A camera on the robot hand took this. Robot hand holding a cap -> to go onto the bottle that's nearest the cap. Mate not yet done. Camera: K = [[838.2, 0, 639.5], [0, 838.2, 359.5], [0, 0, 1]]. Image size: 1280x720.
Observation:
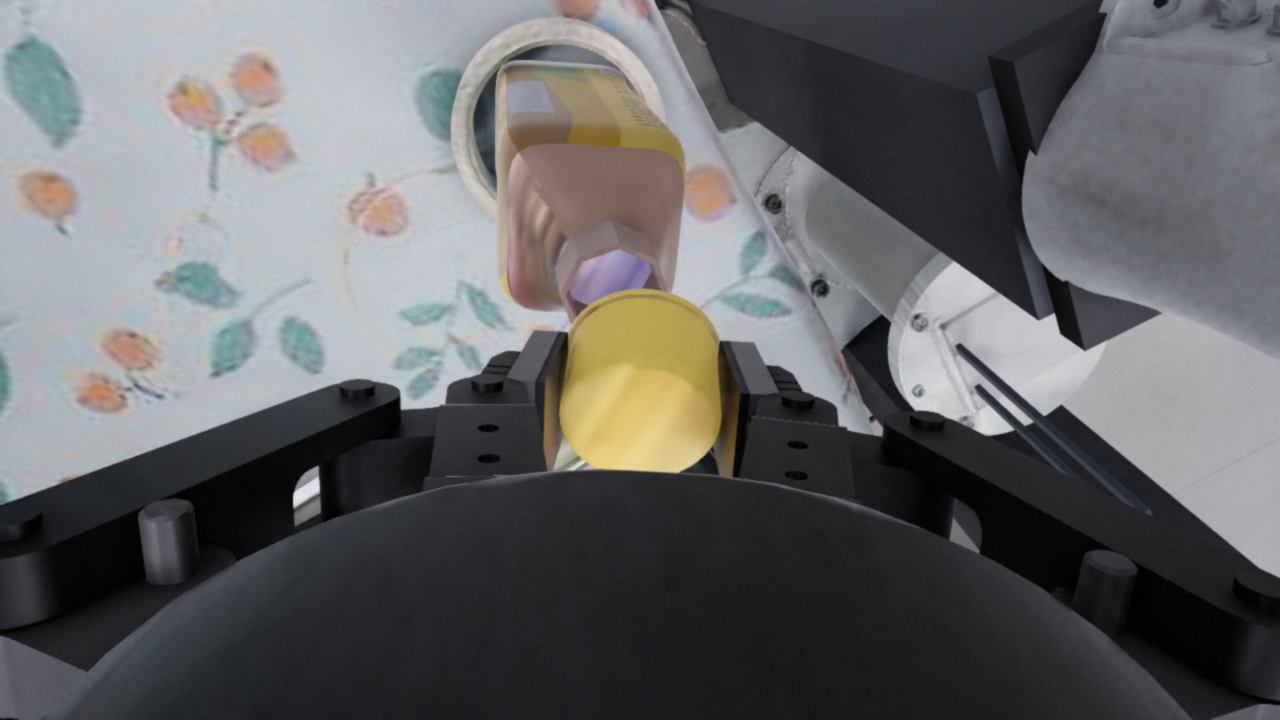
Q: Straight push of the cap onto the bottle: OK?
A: Not yet. Tilt the cap's back end 13° right and 7° to the near side, pivoting on its leading end. Shift the cap 1.7 mm left. Then guide it straight on.

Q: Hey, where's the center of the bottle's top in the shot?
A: (615, 296)

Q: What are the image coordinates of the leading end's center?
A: (642, 354)

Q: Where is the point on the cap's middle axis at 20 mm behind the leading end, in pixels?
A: (640, 417)

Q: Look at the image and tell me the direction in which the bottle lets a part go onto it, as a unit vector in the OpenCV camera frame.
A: [-0.15, -0.44, 0.88]

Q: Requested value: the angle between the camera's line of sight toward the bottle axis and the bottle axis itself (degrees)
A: 23°

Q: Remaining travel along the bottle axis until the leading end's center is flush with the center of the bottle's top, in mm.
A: 32.3 mm

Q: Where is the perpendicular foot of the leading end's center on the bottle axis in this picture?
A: (634, 355)

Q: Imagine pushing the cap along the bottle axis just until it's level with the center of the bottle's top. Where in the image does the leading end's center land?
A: (622, 296)

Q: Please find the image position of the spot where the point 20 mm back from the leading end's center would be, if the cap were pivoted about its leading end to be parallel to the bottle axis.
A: (659, 401)
